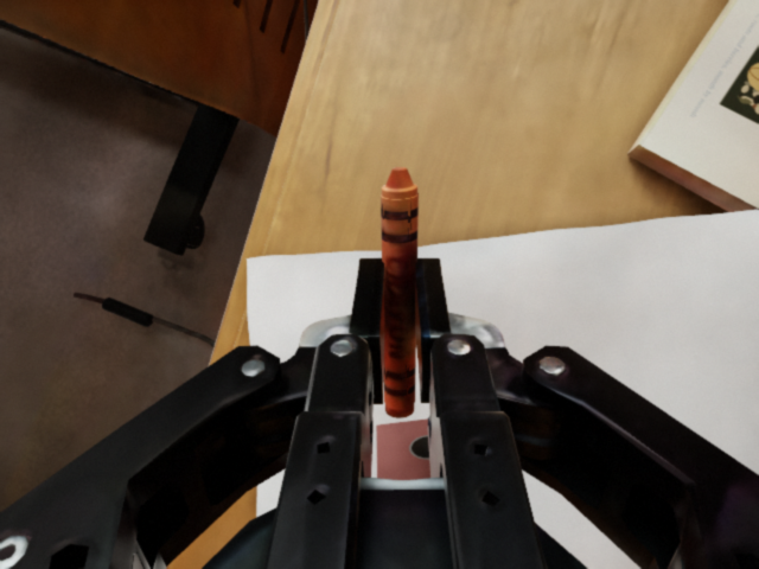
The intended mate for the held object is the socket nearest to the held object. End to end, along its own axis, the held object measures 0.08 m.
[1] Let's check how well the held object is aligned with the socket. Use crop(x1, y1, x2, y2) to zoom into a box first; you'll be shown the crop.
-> crop(250, 300, 470, 520)
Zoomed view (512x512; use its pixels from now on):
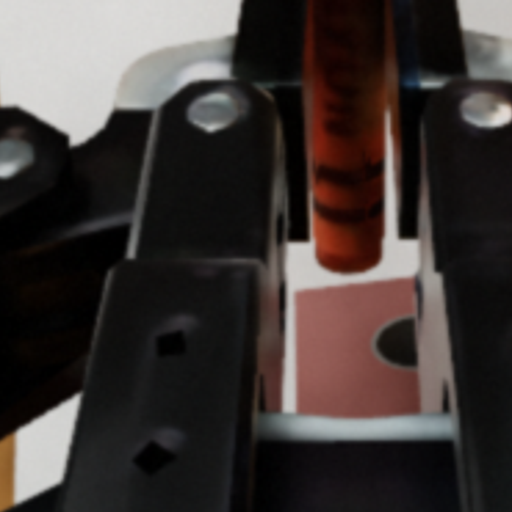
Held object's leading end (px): (348, 258)
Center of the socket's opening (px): (418, 341)
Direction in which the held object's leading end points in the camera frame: [0.02, 0.89, 0.45]
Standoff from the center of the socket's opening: 19 mm
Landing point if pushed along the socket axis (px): (364, 356)
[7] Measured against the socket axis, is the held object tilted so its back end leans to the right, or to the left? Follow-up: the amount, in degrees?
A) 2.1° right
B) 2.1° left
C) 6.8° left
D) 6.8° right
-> D
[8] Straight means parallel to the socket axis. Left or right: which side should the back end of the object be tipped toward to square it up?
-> Left
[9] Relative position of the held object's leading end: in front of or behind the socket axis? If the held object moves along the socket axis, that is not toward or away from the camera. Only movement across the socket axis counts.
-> In front
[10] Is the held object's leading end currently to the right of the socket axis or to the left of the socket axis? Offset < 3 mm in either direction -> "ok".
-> Left
